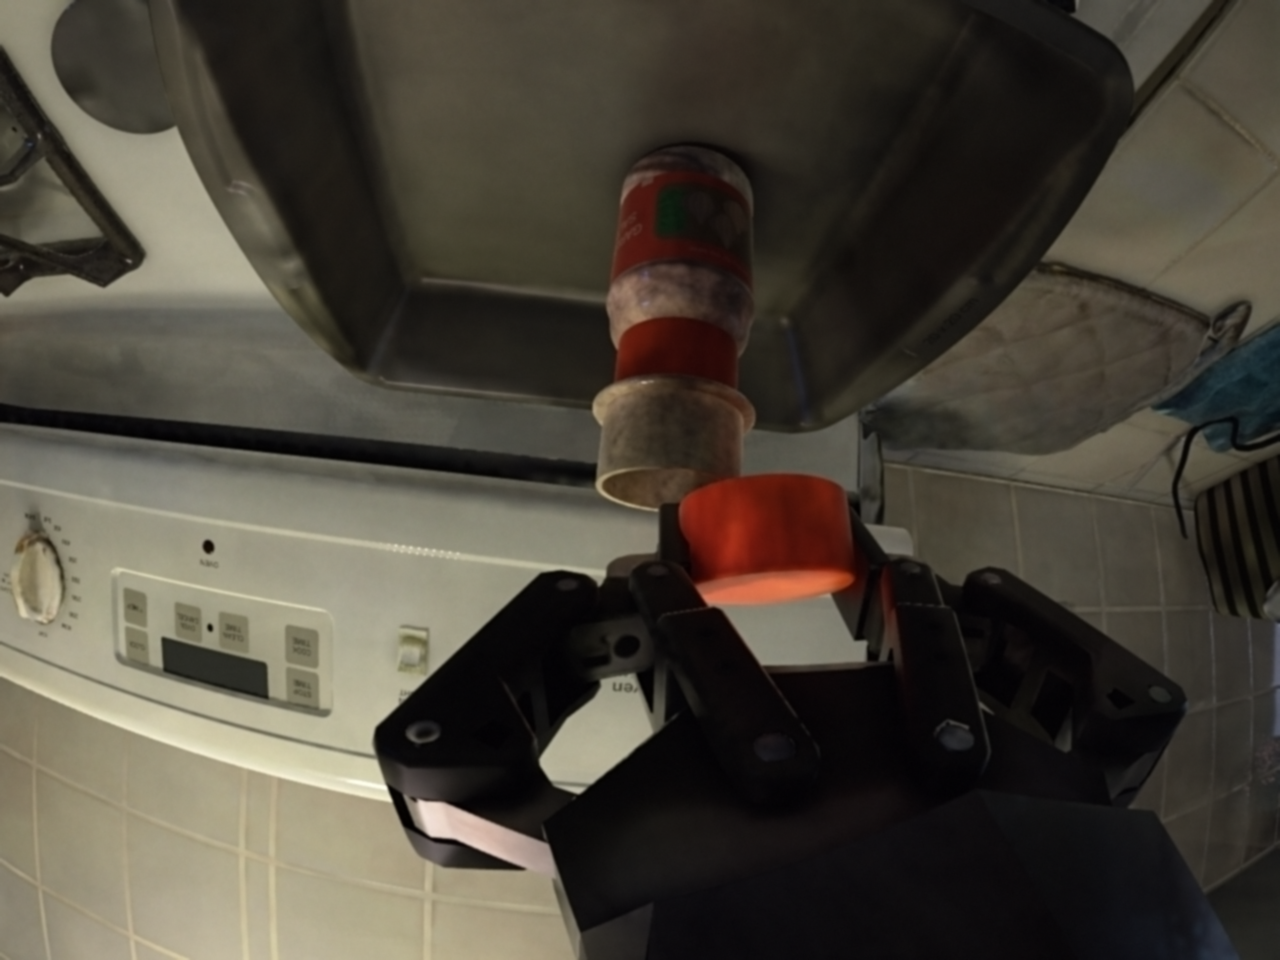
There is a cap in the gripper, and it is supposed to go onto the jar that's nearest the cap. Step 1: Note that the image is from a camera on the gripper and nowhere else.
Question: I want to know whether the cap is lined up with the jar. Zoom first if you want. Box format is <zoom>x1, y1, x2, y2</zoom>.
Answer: <zoom>510, 210, 1130, 830</zoom>
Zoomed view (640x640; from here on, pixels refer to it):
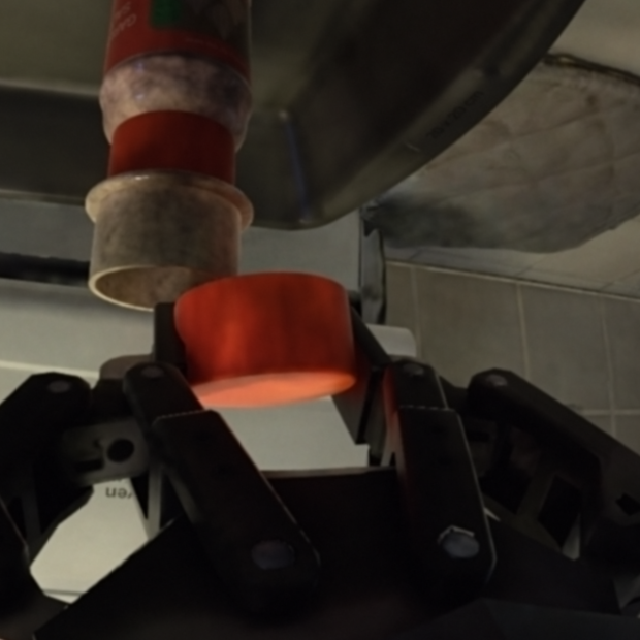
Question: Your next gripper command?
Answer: Swing the cap's back end 5 degrees to the left, pivoting on its leading end. Move the cap 24.8 mm to the left and 1.7 mm away from the viewer. Then push it straight on.
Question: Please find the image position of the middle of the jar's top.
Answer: (163,292)
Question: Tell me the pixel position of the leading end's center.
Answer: (261,303)
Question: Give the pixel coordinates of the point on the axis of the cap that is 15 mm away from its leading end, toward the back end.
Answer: (265,361)
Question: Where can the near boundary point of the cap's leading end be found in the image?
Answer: (269,271)
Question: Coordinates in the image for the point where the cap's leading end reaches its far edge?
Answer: (254,328)
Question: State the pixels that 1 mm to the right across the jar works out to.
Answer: 3.9
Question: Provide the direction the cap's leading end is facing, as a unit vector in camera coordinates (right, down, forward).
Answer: [-0.01, -0.93, 0.36]
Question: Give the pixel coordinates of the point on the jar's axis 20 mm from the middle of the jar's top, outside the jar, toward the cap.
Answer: (158,369)
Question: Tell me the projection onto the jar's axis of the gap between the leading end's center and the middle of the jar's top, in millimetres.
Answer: 2.6
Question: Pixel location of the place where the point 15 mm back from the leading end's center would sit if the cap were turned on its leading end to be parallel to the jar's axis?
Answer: (260,362)
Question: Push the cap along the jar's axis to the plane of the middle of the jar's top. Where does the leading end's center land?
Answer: (261,293)
